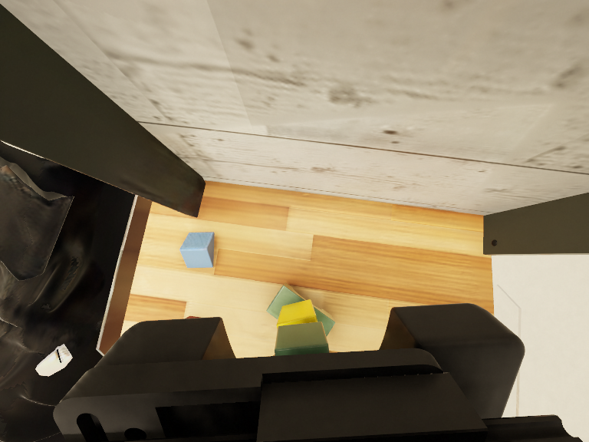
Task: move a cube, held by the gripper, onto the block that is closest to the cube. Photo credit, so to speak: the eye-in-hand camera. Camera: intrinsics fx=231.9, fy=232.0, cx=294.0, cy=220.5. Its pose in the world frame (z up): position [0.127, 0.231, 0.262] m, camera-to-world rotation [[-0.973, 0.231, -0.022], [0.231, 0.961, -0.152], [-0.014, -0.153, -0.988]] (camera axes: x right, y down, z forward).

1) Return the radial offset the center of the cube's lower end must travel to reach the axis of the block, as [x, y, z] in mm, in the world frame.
[0.6, -0.4, 0.0]

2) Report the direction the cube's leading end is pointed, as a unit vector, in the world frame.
[-0.01, -0.15, -0.99]

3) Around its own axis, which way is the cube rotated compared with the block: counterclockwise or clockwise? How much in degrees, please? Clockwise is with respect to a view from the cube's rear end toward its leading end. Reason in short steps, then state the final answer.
Across its leading end, its midline runs from (279, 347) to (324, 342)
Matched to the block, that would run from (280, 350) to (323, 339)
So it's rolled about 8° clockwise
Answer: Clockwise, 8°

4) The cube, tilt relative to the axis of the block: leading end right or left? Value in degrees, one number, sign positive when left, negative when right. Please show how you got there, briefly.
Leading end at (301, 345)
10 mm back along its center line: (302, 353)
If it were straight, that would be at (302, 351)
The difference has a component of 0.3 px right
At about 1.63 px/mm, that's 0.3 / 1.63 = 0.2 mm
Its rear end leans asin(0.2 / 10) = 1° that way, so its leading end points left
Answer: +1

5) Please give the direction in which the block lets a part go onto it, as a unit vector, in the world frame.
[0.00, 0.00, -1.00]

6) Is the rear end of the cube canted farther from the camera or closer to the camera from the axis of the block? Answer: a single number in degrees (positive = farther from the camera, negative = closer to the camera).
+8

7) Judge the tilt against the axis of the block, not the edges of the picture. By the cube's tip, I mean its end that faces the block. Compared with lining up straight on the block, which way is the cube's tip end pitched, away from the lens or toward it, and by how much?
Toward the lens, 8°

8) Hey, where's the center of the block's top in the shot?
(300, 340)

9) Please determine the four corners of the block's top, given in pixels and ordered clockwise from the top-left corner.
(275, 324), (315, 314), (325, 357), (285, 367)

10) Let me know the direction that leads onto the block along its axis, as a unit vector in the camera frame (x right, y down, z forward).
[0.01, 0.15, 0.99]

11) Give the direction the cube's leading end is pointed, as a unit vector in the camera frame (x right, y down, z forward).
[-0.01, 0.01, 1.00]

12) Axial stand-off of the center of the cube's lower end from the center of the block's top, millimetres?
7.7 mm

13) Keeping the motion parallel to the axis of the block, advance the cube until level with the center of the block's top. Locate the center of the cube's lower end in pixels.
(301, 340)
